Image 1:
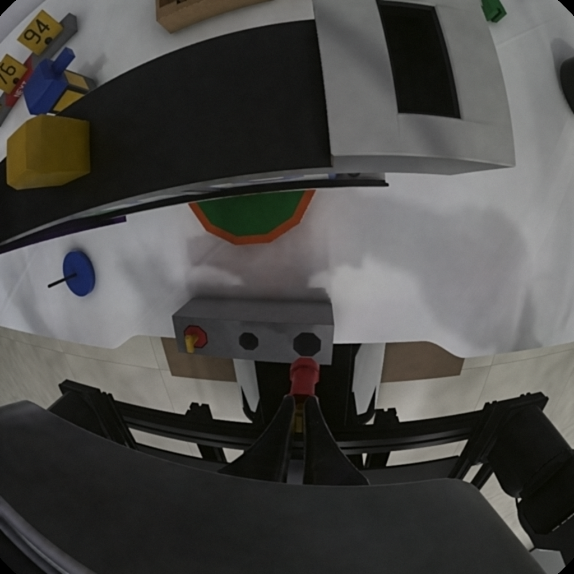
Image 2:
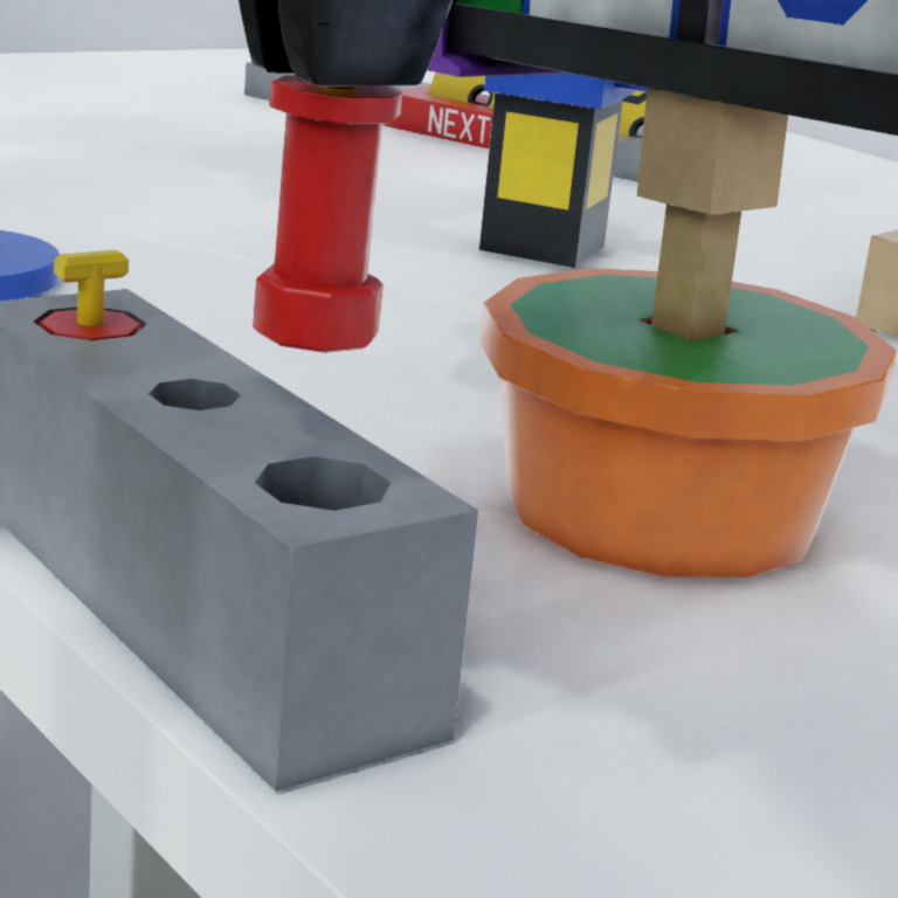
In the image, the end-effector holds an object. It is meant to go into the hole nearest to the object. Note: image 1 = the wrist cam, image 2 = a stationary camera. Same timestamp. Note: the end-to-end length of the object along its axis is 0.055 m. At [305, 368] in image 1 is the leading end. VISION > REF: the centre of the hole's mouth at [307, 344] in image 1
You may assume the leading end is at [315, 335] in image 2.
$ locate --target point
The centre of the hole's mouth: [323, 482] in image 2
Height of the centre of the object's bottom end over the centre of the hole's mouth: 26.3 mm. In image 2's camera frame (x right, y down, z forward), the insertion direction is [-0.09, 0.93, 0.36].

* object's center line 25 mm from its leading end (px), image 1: [302, 390]
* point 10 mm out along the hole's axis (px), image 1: [306, 351]
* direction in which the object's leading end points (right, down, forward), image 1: [0.12, -0.29, 0.95]
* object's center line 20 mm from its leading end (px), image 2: [326, 213]
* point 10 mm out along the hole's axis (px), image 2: [327, 427]
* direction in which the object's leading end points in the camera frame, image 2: [-0.11, 0.93, 0.34]
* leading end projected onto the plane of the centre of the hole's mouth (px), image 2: [305, 486]
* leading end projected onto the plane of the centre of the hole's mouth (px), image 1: [306, 348]
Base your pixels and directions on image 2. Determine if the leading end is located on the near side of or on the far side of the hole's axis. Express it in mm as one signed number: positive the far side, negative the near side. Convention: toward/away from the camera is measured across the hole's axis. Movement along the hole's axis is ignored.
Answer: -2.0
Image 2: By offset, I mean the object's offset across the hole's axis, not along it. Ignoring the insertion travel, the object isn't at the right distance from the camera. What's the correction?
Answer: Move it farther from the camera.
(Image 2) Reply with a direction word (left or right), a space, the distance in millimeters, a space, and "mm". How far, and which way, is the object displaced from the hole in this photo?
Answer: left 3.0 mm
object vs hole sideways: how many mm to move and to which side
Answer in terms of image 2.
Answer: 3.0 mm, right
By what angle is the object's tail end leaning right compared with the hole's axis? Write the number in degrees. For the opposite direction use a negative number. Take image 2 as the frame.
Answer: +1
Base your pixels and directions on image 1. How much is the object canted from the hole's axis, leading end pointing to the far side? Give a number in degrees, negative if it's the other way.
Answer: +2
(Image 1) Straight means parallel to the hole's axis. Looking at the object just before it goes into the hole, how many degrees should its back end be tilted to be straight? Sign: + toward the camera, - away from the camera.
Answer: -2°
